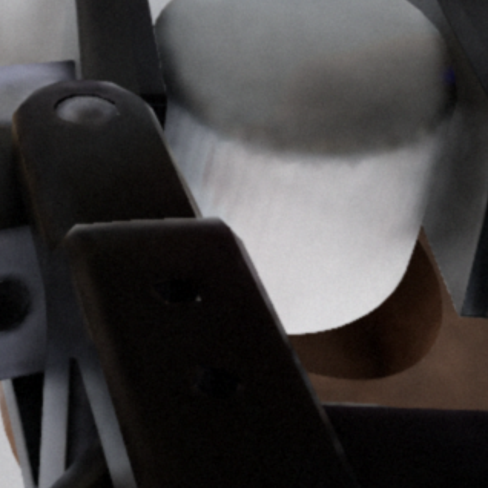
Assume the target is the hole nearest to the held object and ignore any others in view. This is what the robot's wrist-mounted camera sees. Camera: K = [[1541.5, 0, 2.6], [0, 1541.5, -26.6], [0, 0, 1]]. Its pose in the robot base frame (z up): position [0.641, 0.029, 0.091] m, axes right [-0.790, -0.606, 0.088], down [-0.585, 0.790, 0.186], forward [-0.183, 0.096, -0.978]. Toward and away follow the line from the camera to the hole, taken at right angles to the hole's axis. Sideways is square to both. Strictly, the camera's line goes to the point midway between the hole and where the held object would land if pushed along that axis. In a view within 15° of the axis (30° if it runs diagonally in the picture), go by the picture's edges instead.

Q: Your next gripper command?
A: Tilt the held object's back end 12° right and 7° away from the camera, pivoting on its leading end. Shift the held object 5.6 mm right and 3.5 mm away from the camera. Then push it straight in.
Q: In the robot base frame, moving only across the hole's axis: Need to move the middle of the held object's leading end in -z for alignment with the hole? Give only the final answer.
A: yes
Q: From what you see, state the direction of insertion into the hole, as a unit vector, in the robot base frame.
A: [-0.34, 0.83, -0.44]
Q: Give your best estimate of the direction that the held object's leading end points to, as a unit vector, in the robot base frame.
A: [-0.55, 0.71, -0.44]
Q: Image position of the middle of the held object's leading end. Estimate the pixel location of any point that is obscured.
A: (263, 217)
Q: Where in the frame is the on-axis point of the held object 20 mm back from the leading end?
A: (290, 73)
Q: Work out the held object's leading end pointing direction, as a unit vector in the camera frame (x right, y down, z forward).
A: [-0.03, 0.80, 0.60]
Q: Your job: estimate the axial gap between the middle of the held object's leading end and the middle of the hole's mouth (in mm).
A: 4.5 mm
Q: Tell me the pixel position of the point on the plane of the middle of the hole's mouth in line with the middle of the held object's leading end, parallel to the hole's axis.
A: (248, 246)
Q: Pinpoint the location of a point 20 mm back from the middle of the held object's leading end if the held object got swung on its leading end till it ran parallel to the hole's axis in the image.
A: (338, 78)
